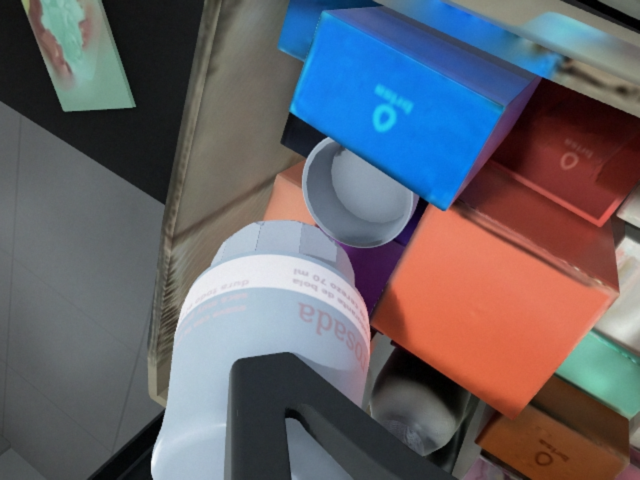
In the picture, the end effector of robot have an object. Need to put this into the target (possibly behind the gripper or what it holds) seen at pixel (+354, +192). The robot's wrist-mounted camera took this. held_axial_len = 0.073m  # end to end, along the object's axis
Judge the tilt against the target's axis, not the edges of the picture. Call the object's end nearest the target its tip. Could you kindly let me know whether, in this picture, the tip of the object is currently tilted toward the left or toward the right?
The tip is tilted toward the left.

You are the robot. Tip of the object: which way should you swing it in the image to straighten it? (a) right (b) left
a

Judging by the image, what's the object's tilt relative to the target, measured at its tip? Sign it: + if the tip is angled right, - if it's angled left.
-24°

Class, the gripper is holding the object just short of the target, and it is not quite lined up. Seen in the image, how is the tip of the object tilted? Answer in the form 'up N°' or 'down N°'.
up 11°

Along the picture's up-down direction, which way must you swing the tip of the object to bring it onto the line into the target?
Downward

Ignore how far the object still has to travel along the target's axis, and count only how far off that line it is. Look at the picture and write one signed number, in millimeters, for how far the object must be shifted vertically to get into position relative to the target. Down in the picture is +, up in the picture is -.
-4.7 mm

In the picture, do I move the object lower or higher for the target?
Move it higher in the picture.

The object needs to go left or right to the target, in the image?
Left
